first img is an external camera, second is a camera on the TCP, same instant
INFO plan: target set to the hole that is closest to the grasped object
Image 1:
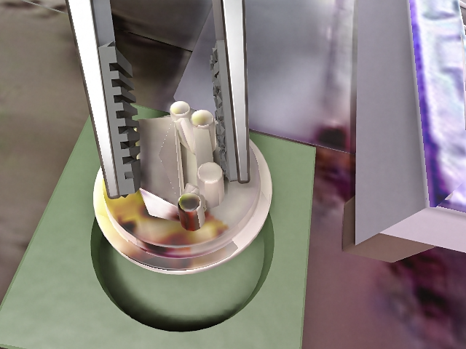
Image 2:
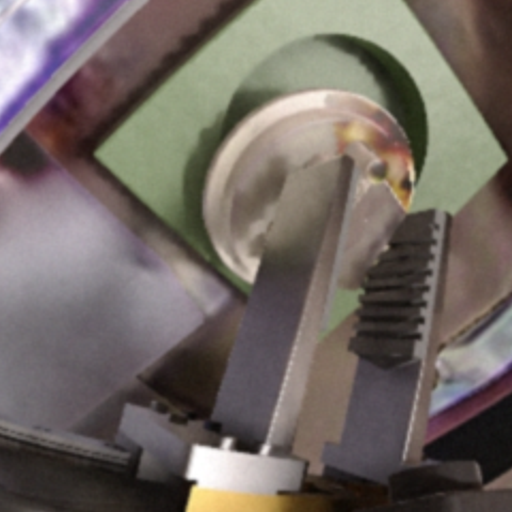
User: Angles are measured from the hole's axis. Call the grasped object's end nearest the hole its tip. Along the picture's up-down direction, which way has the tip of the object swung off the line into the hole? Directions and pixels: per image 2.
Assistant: Upward
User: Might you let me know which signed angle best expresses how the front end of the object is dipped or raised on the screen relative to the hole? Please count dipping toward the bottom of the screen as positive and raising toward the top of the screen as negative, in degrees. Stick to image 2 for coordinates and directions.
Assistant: -8°
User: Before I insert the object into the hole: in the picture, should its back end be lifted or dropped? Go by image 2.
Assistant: Lifted
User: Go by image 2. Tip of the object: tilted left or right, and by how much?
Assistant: Left by 3°
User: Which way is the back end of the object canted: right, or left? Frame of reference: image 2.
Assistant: It's canted right.
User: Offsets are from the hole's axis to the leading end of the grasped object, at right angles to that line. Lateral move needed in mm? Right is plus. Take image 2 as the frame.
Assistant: 8.6 mm
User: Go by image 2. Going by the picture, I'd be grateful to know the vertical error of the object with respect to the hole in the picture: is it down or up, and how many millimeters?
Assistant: Down, 13.2 mm
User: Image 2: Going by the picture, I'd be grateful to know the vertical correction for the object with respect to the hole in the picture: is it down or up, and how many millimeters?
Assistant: Up, 13.2 mm
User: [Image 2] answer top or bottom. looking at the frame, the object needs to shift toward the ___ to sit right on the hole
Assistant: top
